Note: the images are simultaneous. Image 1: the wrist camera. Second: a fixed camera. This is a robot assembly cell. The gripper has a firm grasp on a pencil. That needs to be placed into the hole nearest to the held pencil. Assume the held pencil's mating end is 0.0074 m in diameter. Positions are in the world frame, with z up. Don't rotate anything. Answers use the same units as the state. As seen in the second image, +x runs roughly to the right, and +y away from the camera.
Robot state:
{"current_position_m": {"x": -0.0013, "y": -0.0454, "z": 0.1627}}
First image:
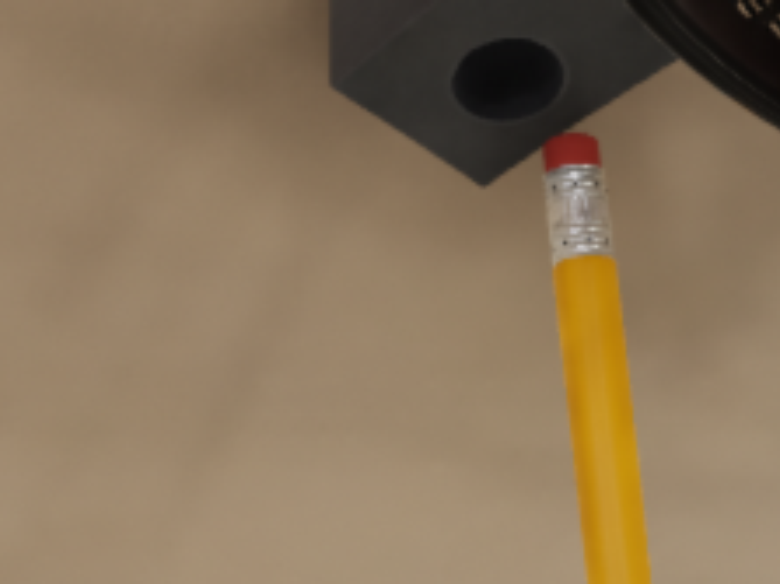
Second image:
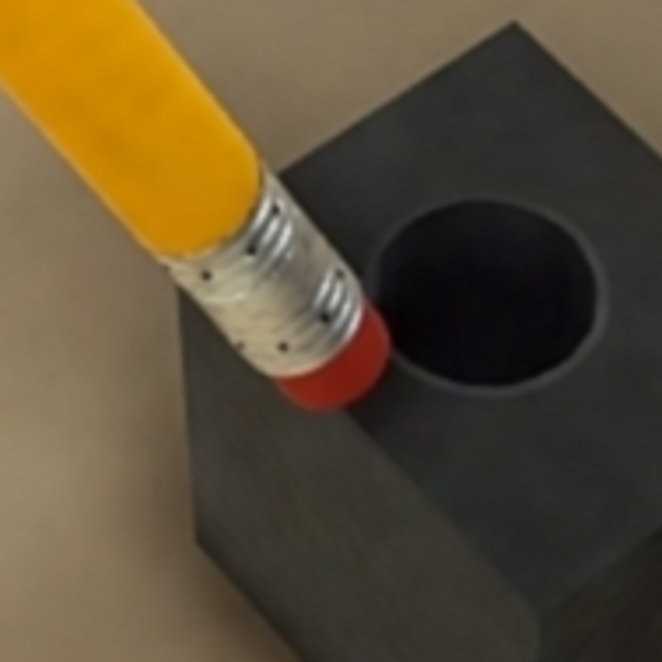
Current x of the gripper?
-0.0013 m
